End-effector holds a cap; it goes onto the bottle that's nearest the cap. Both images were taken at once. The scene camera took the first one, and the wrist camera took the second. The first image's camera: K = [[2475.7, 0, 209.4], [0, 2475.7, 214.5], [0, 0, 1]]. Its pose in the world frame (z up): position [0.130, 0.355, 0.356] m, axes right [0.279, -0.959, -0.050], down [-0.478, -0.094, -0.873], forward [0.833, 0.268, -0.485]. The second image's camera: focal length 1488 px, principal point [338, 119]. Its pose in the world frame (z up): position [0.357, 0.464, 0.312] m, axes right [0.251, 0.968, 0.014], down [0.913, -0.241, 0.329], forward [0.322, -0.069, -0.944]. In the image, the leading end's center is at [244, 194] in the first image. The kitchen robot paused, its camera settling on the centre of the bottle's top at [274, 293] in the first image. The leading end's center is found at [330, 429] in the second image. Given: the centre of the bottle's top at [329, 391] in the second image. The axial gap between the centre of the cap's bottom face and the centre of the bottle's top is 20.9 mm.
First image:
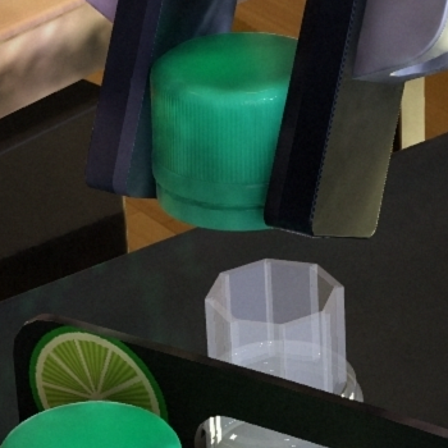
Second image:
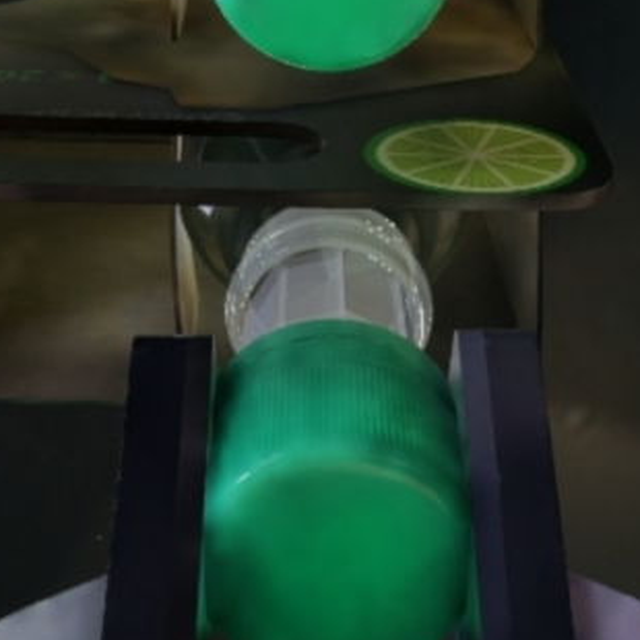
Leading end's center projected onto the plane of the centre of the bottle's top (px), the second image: [328, 330]
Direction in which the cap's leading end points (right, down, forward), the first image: [0.04, 0.90, 0.43]
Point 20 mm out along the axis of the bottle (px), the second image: [331, 492]
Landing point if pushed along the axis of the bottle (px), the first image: [250, 317]
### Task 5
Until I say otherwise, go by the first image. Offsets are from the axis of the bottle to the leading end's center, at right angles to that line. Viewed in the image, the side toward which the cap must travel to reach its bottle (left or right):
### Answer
Right
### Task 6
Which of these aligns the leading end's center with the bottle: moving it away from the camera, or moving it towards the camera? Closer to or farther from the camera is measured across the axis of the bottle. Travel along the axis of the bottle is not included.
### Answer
Away
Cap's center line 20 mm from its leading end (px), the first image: [239, 65]
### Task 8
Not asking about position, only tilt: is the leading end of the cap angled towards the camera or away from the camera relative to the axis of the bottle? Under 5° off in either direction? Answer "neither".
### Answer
neither
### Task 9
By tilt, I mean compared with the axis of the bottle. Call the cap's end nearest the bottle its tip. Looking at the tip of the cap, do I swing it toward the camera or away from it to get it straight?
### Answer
Away
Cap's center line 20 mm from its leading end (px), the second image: [337, 565]
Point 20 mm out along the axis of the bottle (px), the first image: [269, 176]
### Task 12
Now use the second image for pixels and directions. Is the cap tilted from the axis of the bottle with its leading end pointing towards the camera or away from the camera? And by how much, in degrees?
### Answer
Towards, 4°
